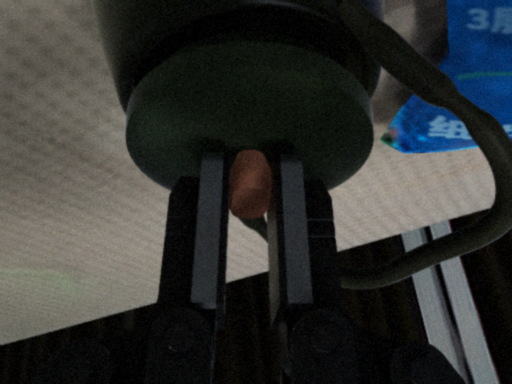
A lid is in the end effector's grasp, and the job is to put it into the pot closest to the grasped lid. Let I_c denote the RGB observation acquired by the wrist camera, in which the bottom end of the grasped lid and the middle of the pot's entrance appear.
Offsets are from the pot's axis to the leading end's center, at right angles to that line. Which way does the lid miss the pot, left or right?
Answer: left

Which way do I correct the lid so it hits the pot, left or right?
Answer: right

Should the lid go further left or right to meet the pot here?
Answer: right

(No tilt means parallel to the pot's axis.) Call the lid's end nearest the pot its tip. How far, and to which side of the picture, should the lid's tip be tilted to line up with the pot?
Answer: 6° to the left

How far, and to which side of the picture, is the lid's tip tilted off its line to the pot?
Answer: 6° to the right

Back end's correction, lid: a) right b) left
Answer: a

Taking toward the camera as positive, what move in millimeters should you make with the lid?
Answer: -4.1 mm
